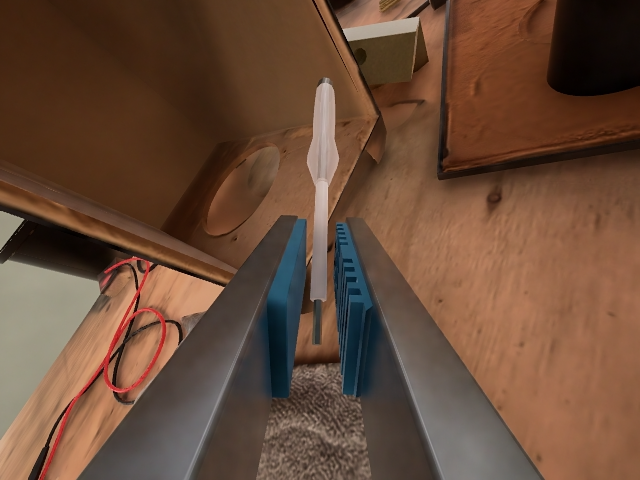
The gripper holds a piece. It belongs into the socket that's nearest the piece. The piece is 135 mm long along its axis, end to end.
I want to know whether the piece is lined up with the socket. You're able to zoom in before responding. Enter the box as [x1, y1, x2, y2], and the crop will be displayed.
[250, 0, 400, 150]
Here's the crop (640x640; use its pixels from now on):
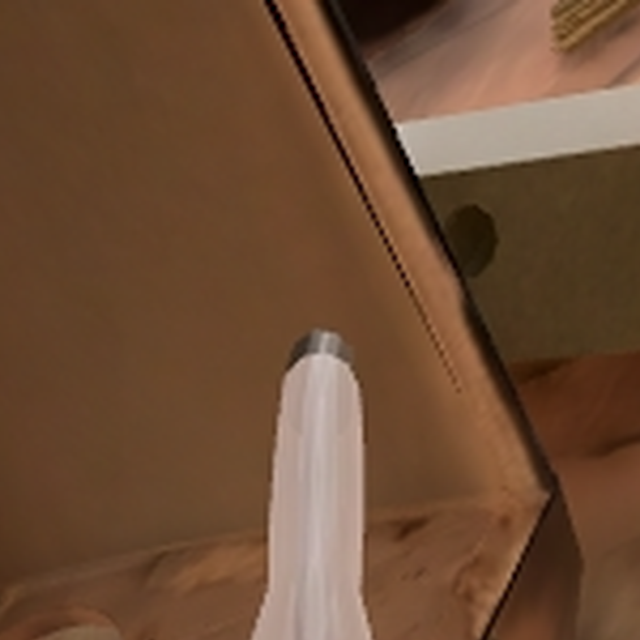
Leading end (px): (321, 365)
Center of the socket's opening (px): (467, 242)
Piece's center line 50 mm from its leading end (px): (313, 605)
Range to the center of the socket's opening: 24.3 cm
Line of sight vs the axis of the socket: 18 deg
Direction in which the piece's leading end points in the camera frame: [0.03, -0.85, 0.53]
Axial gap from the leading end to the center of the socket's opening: 0.0868 m
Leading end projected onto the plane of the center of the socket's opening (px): (456, 177)
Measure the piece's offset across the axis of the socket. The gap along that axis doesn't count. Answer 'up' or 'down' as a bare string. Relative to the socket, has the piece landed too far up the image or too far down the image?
up
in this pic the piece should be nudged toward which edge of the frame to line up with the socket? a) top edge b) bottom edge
b
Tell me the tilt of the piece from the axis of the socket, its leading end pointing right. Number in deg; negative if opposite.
-15
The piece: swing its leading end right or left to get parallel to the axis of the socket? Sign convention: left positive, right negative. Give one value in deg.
-15
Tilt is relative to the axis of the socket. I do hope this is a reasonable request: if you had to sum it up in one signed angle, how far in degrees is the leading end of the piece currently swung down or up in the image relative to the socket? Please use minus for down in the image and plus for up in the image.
+5°
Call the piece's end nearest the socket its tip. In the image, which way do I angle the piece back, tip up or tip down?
Tip down
